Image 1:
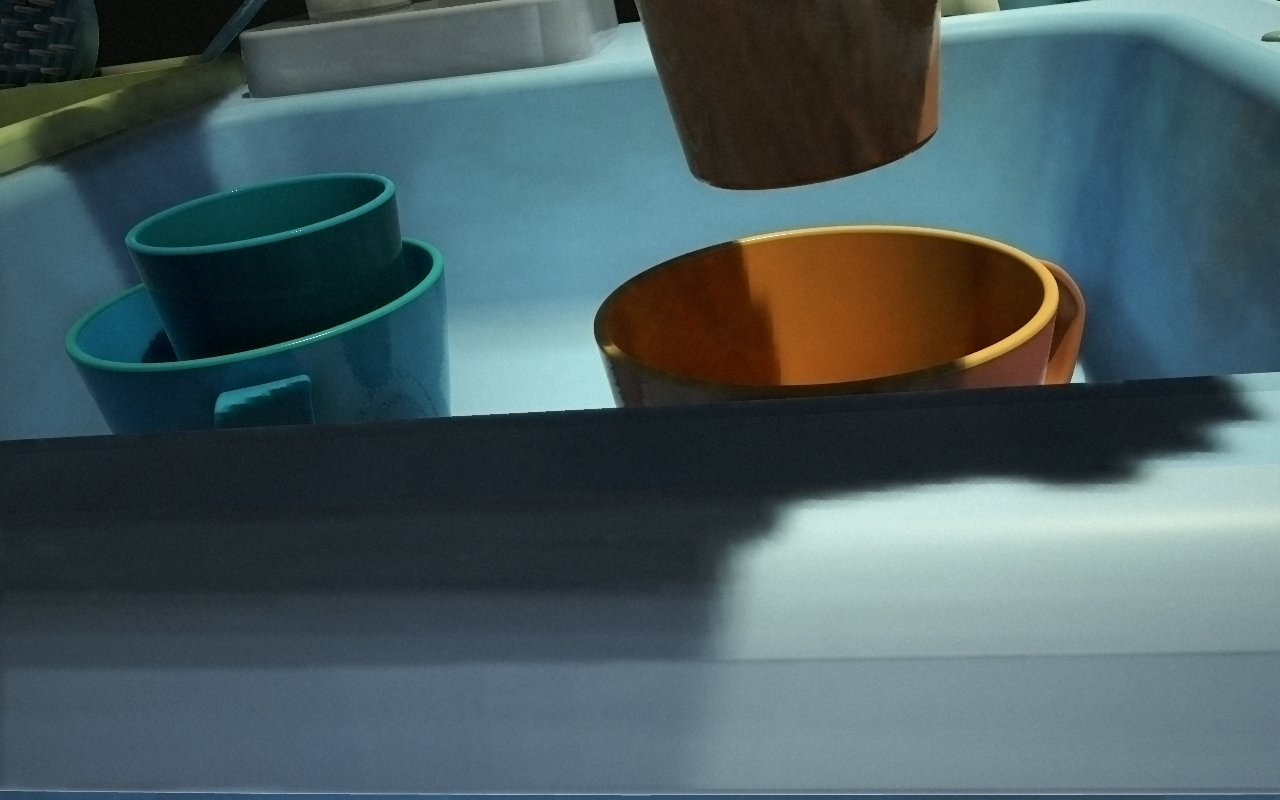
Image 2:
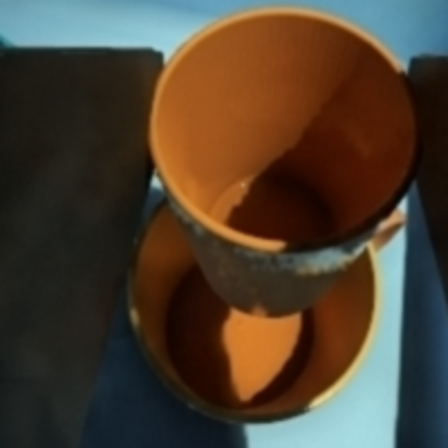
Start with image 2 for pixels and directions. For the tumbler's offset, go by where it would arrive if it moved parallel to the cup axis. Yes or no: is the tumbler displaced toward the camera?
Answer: No
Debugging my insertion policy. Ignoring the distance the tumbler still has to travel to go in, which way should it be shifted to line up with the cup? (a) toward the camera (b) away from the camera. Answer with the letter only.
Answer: a
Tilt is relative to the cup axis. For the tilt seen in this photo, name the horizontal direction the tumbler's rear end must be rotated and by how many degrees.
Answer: Right, 4°
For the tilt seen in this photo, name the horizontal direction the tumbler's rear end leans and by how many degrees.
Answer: Left, 4°
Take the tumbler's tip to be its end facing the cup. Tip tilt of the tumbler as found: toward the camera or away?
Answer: As found, the tip is tilted 2° away from the camera.
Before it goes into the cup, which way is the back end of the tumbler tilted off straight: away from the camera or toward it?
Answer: The back end is tilted 2° toward the camera.
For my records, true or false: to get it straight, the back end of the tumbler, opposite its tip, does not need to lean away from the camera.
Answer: False
